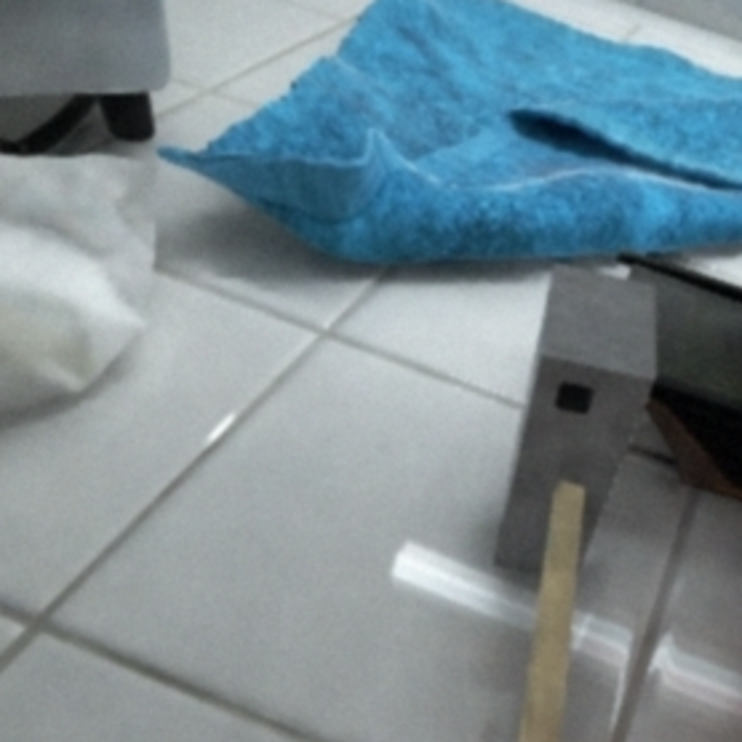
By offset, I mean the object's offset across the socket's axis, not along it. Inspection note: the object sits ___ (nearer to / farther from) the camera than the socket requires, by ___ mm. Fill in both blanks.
Farther from, 4.6 mm
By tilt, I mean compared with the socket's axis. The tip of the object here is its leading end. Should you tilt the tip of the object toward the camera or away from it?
toward
